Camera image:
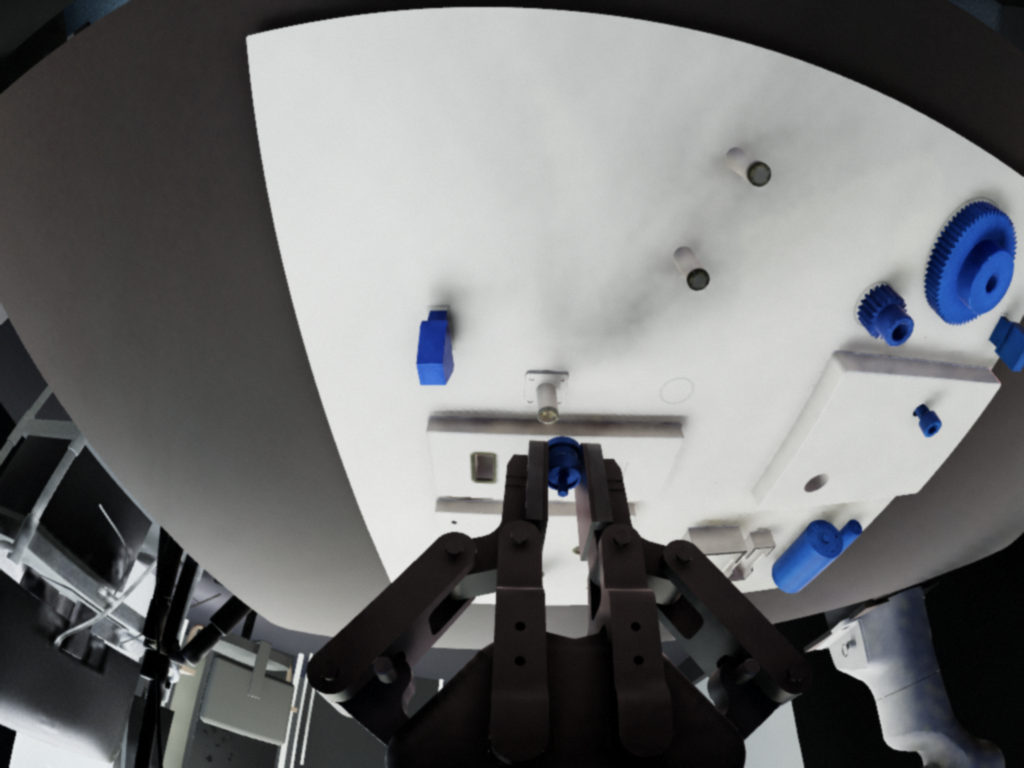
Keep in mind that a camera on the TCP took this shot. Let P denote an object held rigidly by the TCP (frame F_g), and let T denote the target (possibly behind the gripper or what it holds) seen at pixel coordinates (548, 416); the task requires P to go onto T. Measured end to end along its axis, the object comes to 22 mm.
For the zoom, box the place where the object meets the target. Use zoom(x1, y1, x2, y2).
zoom(500, 370, 640, 510)
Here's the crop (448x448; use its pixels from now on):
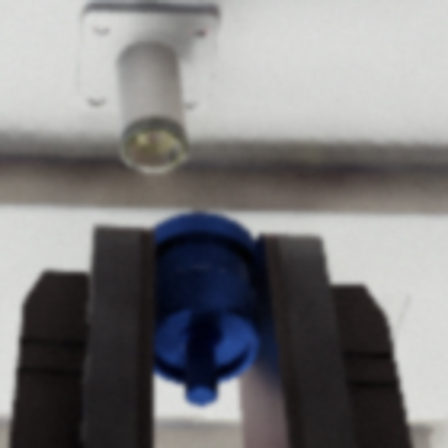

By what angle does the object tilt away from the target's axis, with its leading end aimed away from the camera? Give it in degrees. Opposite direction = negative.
6
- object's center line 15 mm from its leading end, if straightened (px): x=205, y=356
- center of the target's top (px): x=154, y=150
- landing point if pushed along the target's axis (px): x=191, y=165
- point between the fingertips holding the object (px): x=199, y=331
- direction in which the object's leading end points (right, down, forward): [0.05, -0.59, 0.81]

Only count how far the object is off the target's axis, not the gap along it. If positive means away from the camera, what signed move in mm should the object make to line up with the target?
-3.2 mm
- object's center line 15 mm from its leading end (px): x=201, y=348

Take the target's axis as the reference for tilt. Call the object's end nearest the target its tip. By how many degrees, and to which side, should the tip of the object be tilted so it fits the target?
2° to the left

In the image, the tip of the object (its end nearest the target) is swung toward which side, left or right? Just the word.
right

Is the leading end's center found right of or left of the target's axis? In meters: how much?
0.0043 m right

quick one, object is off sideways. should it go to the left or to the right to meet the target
to the left
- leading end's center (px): x=198, y=252
